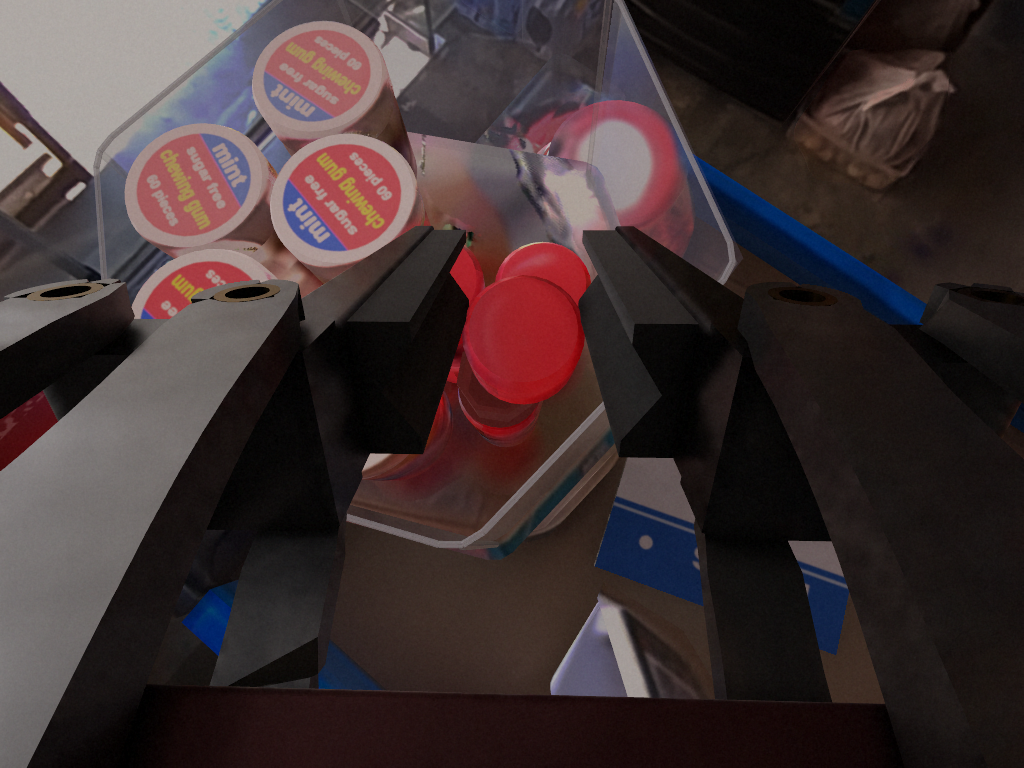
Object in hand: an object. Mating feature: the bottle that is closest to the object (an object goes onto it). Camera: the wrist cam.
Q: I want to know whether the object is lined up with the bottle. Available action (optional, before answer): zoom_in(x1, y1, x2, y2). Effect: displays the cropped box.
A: zoom_in(420, 260, 640, 480)
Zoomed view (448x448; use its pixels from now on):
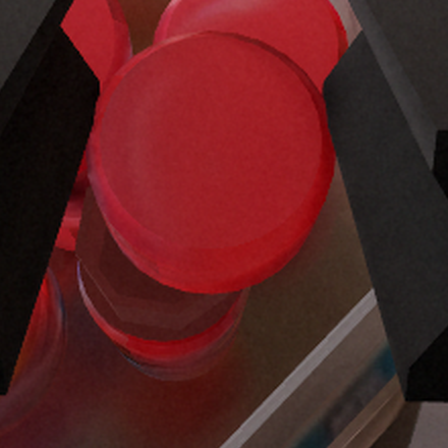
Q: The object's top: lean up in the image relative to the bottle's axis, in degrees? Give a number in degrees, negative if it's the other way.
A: 0
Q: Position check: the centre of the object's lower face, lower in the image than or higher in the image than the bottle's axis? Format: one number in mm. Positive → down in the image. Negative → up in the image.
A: -4
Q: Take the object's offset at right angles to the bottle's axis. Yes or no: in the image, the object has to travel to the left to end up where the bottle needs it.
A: Yes
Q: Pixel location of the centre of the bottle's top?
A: (158, 232)
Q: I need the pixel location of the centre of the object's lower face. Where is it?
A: (209, 185)
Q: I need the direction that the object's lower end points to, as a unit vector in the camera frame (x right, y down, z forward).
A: [0.02, 0.20, 0.98]
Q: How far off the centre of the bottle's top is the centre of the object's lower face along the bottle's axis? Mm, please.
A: Unclear when looking along the axis: about 2 to 17 mm. A side view would settle it.
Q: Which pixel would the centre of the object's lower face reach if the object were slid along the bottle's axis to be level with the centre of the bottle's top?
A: (209, 201)
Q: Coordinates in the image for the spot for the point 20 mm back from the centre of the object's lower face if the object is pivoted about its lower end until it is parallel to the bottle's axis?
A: (211, 138)
